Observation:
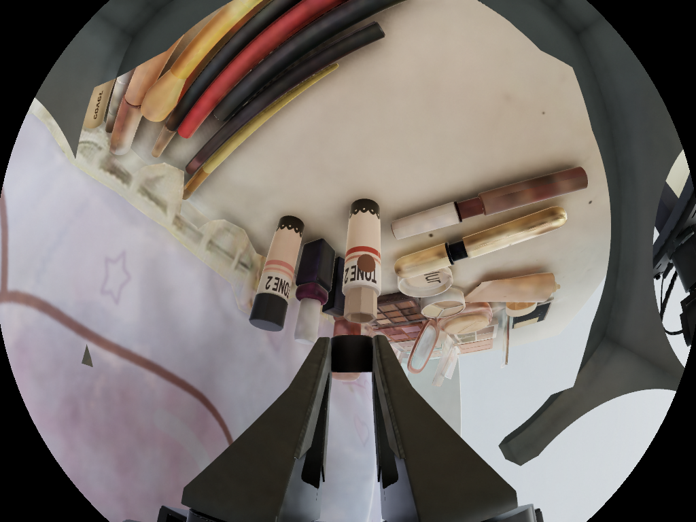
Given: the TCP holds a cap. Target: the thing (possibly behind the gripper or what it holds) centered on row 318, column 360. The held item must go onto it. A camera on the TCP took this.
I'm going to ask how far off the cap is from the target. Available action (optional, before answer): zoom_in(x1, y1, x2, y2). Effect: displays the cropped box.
zoom_in(300, 300, 400, 400)
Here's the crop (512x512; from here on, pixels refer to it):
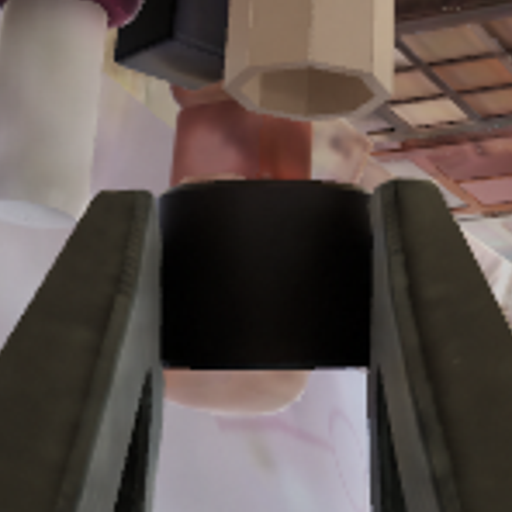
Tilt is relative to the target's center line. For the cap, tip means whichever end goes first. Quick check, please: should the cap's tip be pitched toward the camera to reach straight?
No
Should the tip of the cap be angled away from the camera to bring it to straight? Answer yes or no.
yes
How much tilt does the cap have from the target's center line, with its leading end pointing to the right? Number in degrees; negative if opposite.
-4
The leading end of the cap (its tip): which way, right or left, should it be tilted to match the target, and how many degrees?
Right, 4°
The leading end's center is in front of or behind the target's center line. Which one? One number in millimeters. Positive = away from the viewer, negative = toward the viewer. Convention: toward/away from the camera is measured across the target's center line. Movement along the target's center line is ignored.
2.7
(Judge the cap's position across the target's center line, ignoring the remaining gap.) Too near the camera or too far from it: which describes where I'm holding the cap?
Too far from it.
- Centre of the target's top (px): (307, 93)
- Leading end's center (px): (266, 193)
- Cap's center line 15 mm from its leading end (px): (266, 358)
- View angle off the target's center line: 69°
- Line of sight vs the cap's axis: 82°
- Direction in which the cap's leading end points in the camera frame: [0.00, -0.90, 0.43]
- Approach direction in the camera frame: [0.07, -0.82, 0.57]
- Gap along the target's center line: 9.0 mm
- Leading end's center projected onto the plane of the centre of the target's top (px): (272, 101)
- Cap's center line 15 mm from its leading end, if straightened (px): (254, 355)
